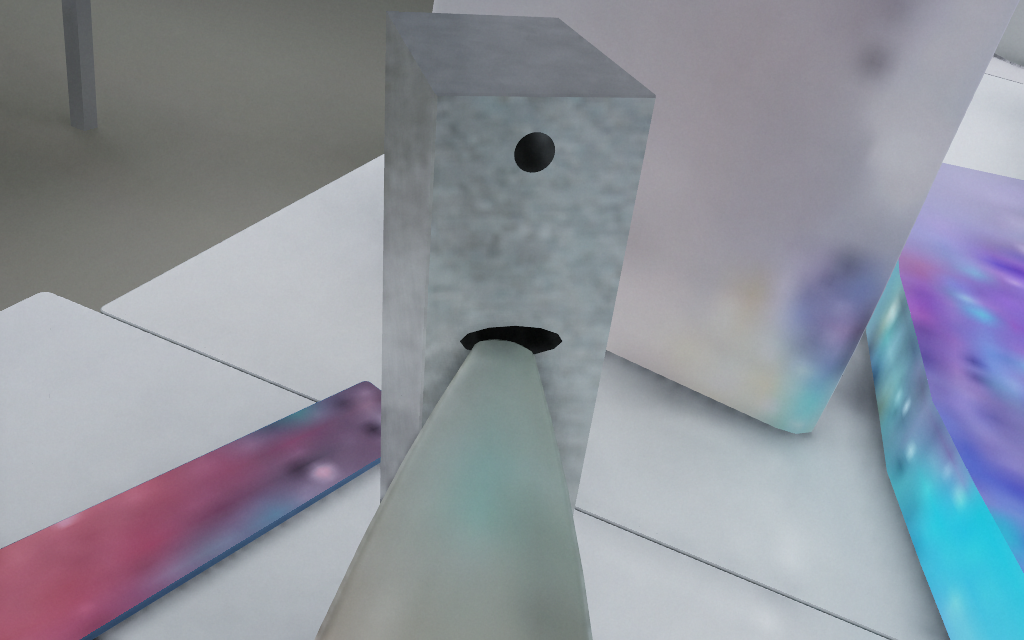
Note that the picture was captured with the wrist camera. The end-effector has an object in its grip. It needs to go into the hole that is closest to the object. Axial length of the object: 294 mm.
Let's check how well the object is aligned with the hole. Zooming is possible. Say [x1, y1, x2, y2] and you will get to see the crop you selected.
[320, 140, 820, 640]
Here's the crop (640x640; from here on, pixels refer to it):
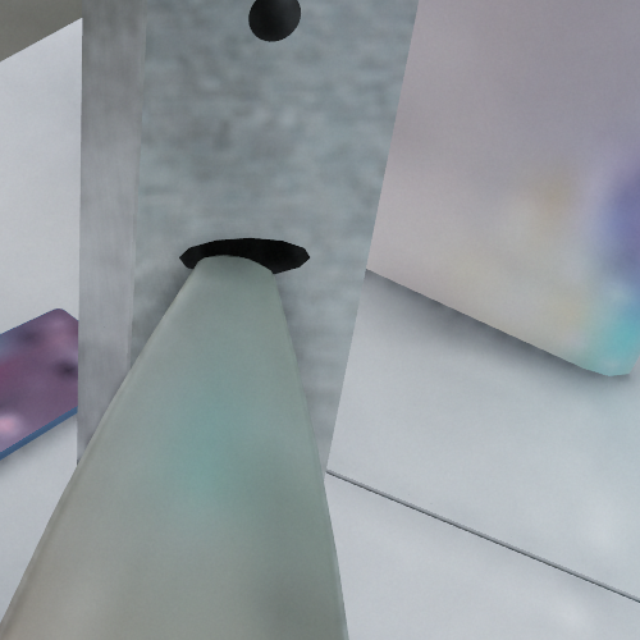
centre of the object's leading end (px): (237, 262)
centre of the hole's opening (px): (246, 257)
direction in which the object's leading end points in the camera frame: [0.08, -0.51, 0.85]
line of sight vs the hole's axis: 39°
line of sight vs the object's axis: 33°
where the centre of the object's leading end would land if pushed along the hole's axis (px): (227, 240)
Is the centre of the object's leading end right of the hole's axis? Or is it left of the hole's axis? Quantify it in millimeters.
0.9 mm left
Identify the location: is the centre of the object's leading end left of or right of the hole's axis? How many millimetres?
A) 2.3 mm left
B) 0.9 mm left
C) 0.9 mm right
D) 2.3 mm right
B
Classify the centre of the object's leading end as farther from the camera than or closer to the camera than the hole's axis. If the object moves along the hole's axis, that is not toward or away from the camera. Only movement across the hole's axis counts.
closer
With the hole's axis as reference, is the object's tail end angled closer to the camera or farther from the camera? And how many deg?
10° closer
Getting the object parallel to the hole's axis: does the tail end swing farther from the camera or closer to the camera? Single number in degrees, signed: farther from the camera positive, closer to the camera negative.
10
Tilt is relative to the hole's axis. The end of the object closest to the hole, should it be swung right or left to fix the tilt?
It should be swung left.
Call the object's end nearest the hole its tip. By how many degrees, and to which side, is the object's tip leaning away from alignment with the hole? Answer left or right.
17 degrees, right
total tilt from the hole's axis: 20°
